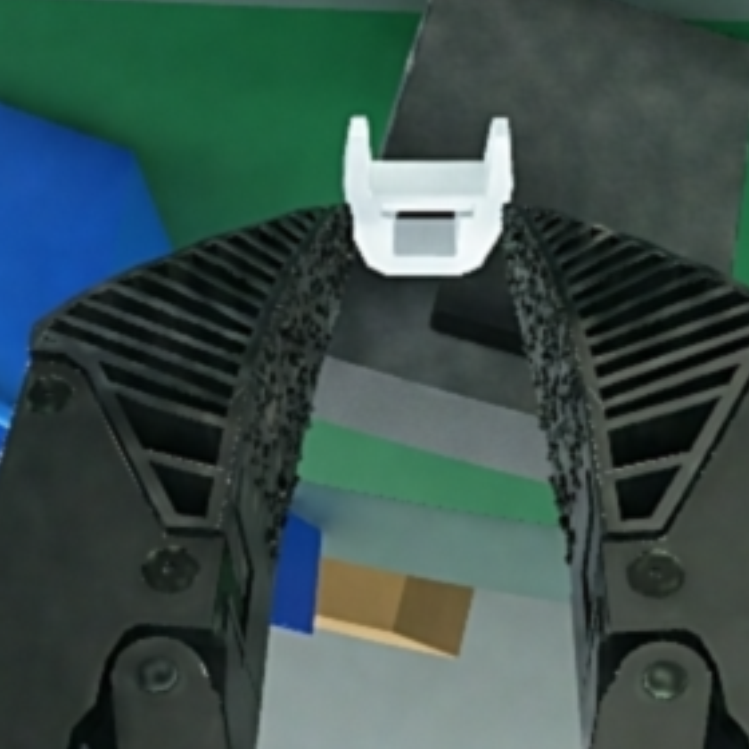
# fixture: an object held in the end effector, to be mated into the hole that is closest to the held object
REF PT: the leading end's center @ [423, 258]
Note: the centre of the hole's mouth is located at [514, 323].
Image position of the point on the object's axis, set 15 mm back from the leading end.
[426, 200]
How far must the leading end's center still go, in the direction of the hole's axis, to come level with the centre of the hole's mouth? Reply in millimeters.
1.8 mm
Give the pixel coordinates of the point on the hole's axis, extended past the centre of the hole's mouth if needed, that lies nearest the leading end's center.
[517, 320]
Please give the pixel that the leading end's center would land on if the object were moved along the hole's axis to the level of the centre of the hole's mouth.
[421, 261]
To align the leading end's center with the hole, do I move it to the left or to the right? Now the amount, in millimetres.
14.5 mm right
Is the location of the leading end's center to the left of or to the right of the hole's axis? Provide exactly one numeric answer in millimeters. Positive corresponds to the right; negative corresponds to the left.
-14.5
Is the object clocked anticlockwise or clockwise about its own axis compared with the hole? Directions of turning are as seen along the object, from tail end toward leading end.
Anticlockwise
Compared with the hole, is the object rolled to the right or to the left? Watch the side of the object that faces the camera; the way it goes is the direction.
Right
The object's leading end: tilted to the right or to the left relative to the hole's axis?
Right
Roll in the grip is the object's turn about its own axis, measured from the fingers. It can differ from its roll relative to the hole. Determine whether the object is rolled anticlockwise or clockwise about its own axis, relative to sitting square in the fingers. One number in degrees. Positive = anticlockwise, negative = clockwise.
2
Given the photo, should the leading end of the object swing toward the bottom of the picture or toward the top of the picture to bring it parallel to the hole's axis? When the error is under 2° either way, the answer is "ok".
Up
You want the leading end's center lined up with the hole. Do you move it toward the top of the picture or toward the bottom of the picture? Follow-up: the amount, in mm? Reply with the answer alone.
8.9 mm down
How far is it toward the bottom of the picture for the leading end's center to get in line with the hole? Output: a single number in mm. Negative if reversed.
8.9
